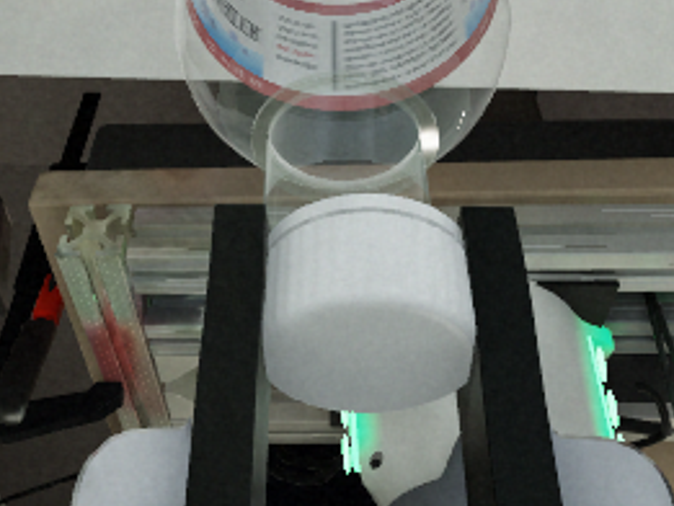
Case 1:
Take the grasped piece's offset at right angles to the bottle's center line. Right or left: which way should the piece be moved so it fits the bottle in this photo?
left
